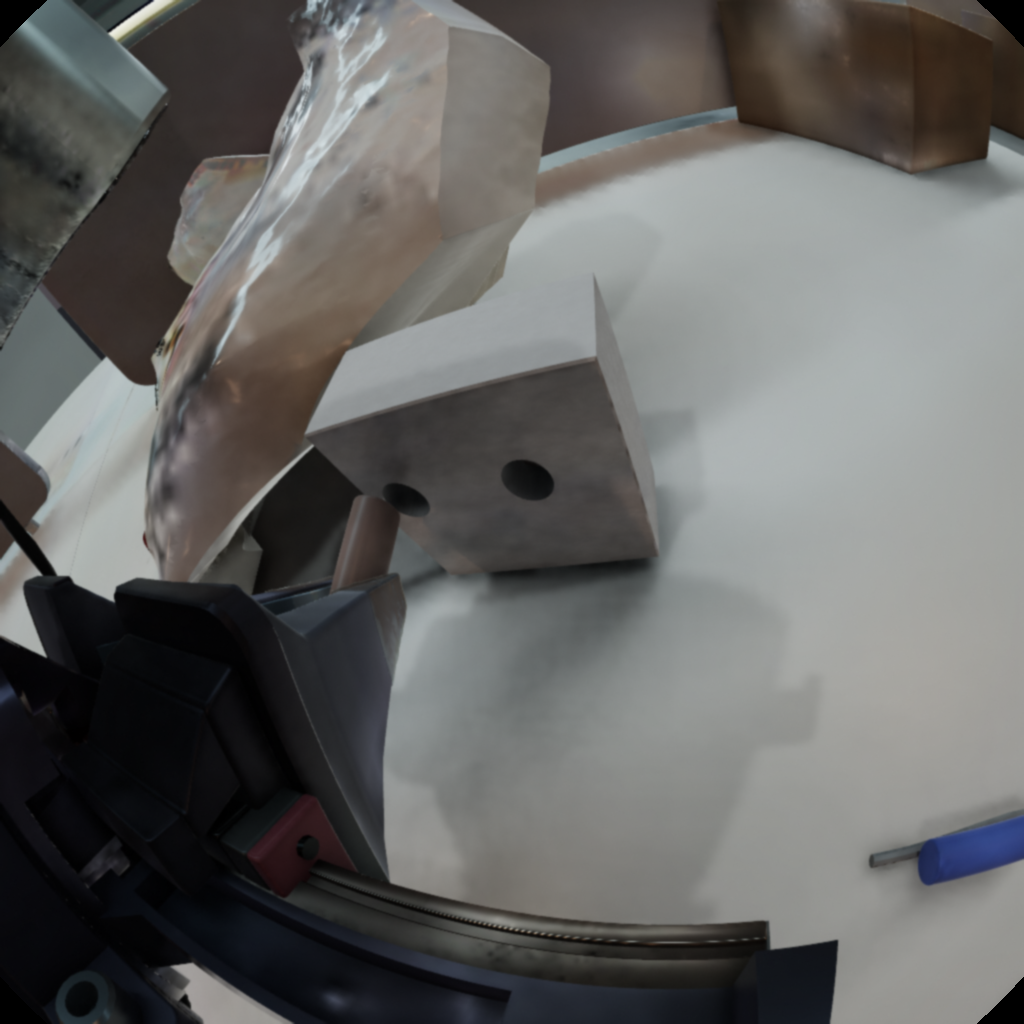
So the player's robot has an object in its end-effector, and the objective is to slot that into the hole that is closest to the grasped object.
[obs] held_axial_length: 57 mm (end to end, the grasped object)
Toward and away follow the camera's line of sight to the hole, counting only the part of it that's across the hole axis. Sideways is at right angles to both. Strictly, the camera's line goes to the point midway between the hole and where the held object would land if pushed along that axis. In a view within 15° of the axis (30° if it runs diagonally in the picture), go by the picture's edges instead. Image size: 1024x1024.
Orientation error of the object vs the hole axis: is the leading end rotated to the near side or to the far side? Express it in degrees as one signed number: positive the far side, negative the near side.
-4

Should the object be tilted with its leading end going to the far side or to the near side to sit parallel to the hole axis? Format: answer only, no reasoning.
far side

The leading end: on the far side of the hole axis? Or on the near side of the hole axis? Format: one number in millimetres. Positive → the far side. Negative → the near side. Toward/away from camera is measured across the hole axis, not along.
-7.8

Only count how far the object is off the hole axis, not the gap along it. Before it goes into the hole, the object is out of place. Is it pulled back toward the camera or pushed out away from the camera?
Pulled back

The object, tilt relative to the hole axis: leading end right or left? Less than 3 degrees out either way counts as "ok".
ok

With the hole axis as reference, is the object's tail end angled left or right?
right

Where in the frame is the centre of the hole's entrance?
(406, 500)

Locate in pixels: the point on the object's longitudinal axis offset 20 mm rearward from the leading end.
(361, 575)

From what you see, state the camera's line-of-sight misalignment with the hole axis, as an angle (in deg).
59 degrees

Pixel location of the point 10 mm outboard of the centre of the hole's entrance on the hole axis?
(398, 529)

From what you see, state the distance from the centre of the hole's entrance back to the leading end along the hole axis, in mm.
9.7 mm

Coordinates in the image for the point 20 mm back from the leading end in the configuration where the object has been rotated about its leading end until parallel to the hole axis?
(359, 572)

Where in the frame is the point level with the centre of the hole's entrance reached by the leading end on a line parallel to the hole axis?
(386, 480)
